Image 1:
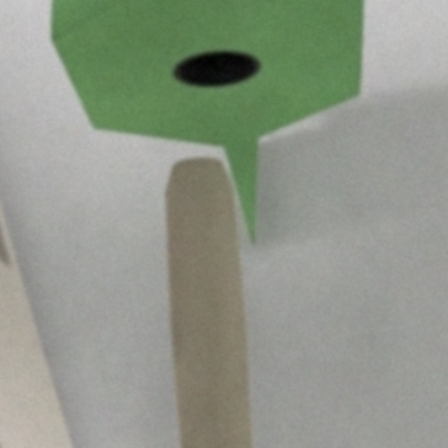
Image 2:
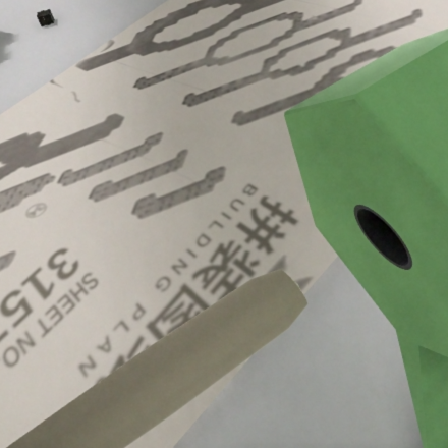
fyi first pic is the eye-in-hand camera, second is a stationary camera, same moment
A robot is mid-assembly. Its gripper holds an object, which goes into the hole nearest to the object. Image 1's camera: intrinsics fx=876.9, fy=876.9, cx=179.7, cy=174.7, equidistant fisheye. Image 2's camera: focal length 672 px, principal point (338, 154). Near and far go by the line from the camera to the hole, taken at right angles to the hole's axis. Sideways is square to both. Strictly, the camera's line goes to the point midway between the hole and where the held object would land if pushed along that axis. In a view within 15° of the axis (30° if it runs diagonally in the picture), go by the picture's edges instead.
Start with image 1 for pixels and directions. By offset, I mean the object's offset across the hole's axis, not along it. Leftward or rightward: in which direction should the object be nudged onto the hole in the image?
Rightward
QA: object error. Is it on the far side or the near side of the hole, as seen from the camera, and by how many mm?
Far side, 3.6 mm
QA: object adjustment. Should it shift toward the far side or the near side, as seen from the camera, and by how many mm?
Near side, 3.6 mm
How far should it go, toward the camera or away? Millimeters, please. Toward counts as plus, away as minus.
+3.6 mm
